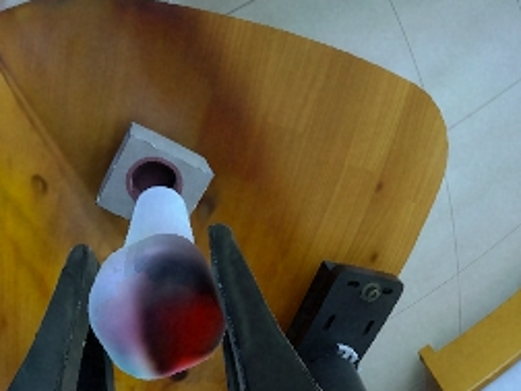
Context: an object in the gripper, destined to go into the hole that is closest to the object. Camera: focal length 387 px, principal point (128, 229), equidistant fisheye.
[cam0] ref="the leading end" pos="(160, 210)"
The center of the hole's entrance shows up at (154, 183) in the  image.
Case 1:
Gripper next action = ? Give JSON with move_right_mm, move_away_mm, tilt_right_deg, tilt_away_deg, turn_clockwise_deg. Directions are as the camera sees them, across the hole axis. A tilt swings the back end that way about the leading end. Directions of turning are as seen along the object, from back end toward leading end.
{"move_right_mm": -2.2, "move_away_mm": -5.1, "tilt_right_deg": 1, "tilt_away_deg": 10, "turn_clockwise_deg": 0}
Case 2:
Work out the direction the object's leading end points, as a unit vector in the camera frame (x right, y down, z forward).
[0.08, -0.29, 0.96]
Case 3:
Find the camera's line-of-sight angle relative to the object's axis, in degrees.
14
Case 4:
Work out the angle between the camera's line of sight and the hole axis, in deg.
19
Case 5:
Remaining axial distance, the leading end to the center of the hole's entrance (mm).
Hard to tell from this far: about 14 to 36 mm. A closer look would help.
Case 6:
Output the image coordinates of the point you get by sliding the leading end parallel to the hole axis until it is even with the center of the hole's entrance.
(159, 192)
